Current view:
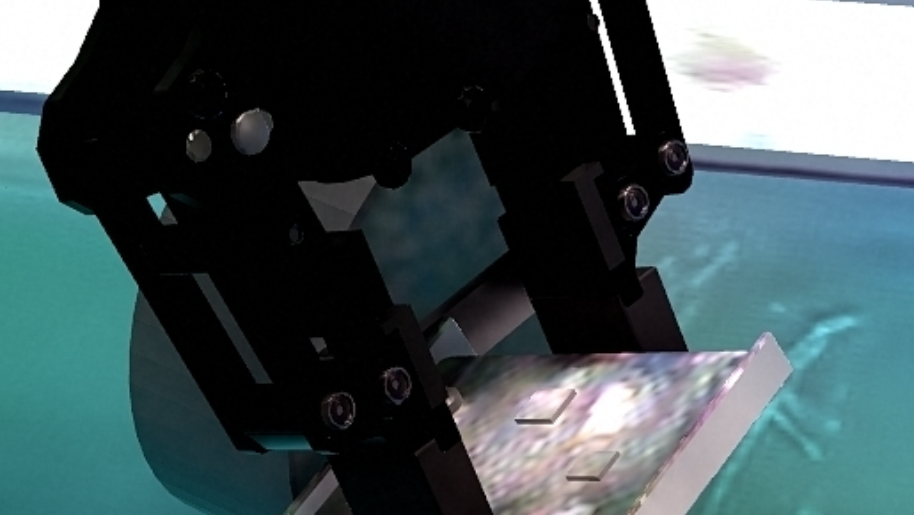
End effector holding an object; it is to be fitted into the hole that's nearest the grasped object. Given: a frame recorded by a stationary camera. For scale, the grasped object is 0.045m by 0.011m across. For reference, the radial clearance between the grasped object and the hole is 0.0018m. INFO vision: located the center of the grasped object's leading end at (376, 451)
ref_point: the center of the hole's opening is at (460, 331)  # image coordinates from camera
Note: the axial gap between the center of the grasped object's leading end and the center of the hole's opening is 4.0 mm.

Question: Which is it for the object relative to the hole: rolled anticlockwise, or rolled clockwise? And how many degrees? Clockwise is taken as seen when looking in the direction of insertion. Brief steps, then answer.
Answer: Across its leading end, its midline runs from (356, 422) to (395, 480)
Matched to the hole, that would run from (361, 417) to (390, 486)
So it's rolled about 13° anticlockwise
=> Anticlockwise, 13°
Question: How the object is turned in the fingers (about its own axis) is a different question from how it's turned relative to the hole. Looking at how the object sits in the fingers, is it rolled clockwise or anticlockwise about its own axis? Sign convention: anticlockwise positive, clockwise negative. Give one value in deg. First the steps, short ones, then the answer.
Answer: Across its leading end, its midline runs from (356, 422) to (395, 480)
Square in the fingers, that would run from (361, 417) to (390, 486)
So it's rolled about 13° anticlockwise
=> 13
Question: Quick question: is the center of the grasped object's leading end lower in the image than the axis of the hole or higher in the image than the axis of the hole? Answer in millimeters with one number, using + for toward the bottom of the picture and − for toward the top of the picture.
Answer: 20.2
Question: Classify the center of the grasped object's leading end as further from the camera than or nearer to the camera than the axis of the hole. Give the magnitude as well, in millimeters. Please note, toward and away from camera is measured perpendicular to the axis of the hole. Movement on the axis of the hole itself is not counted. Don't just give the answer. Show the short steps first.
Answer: Leading end at (376, 451), hole at (460, 331)
Gap along the axis ≈ 4.0 mm
Pushed straight in, it lands at (353, 441)
Its miss has a component of 55.2 px nearer to the camera
Scale that way ≈ 3.55 px/mm
Offset = 55.2 / 3.55 = 15.5 mm
=> Nearer, 15.5 mm
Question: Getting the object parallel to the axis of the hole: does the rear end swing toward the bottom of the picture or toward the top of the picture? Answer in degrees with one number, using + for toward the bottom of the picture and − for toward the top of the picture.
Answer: 16
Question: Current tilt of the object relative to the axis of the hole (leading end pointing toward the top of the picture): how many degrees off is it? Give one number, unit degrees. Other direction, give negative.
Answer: -16
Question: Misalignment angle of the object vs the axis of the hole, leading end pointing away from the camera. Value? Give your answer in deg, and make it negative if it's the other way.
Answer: 20
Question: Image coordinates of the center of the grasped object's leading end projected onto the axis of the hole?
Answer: (482, 340)
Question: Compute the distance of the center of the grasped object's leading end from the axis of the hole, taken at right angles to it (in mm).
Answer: 25.5 mm
